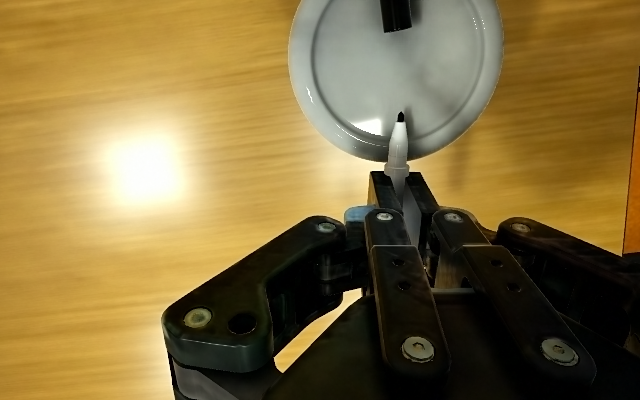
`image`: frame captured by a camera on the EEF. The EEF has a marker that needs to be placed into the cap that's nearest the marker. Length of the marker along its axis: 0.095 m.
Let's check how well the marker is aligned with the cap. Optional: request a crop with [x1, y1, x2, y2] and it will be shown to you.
[290, 0, 510, 220]
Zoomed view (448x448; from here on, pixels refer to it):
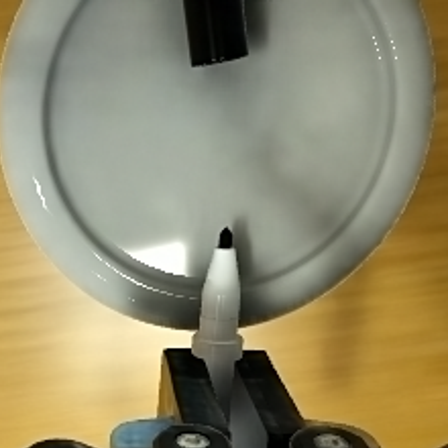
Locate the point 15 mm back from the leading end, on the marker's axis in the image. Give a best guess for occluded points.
[220, 305]
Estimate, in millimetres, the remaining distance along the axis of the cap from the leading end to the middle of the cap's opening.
28 mm
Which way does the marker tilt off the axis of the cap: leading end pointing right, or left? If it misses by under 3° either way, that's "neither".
right
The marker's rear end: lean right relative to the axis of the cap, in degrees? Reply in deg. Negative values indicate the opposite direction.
-12
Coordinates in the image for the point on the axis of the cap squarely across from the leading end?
[239, 224]
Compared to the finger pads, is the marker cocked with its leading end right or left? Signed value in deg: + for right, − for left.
0
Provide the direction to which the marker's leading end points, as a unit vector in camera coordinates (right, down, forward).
[0.01, -0.93, -0.37]
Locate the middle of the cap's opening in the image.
[219, 62]
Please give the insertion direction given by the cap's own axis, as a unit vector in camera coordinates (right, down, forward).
[-0.18, -0.93, -0.30]
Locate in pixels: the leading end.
[226, 225]
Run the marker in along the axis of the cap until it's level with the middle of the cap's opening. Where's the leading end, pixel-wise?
[206, 65]
